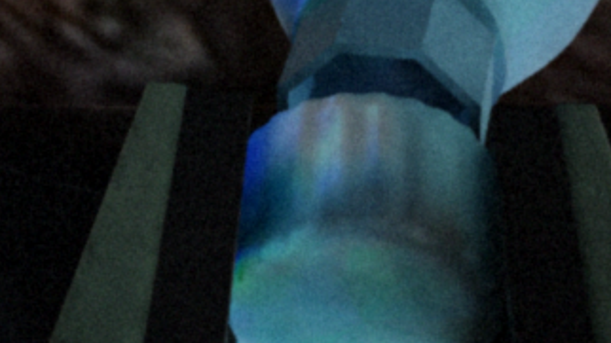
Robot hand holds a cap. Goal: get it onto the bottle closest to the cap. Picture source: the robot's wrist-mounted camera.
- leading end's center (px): (364, 188)
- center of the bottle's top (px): (377, 132)
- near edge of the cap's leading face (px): (394, 92)
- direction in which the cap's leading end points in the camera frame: [0.04, -0.68, 0.73]
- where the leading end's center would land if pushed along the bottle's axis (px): (376, 144)

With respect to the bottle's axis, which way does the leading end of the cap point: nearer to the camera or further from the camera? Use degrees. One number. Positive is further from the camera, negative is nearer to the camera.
-7

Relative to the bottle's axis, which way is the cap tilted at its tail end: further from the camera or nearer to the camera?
further

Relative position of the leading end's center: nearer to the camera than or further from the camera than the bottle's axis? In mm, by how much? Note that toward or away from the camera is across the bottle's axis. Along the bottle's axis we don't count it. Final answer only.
further, 2 mm

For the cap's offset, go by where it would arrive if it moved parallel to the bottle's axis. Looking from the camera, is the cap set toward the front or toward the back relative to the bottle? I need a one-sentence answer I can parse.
It is set toward the back.
